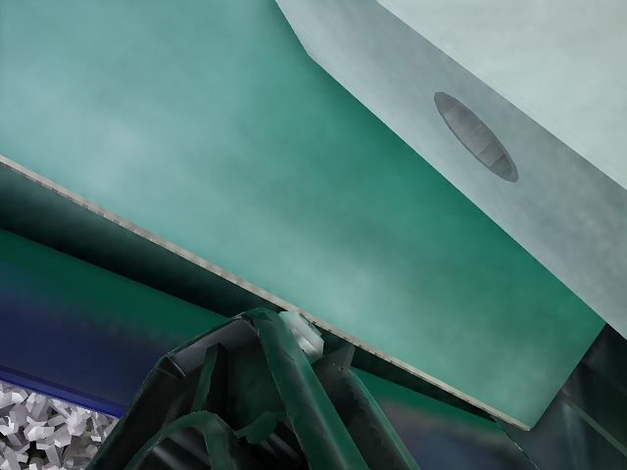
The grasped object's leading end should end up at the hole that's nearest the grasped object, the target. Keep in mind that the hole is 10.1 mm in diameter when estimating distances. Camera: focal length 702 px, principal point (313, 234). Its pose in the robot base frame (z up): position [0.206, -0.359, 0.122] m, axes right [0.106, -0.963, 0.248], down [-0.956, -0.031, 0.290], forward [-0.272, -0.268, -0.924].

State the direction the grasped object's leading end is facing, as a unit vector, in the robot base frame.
[0.73, -0.68, -0.08]
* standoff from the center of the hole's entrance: 25 mm
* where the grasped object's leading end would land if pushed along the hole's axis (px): (494, 159)

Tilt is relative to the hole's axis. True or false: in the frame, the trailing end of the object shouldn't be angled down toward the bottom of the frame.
True

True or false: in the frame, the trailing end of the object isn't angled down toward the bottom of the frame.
False

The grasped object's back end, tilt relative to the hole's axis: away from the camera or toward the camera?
toward

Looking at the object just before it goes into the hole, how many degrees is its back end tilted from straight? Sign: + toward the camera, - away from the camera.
+4°

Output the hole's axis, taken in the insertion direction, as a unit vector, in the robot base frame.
[0.72, -0.69, 0.00]
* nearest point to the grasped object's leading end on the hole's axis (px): (292, 301)
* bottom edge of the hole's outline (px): (510, 175)
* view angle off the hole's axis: 76°
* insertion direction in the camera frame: [0.74, -0.67, -0.01]
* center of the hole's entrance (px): (475, 137)
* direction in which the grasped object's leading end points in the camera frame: [0.71, -0.70, 0.06]
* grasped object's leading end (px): (311, 323)
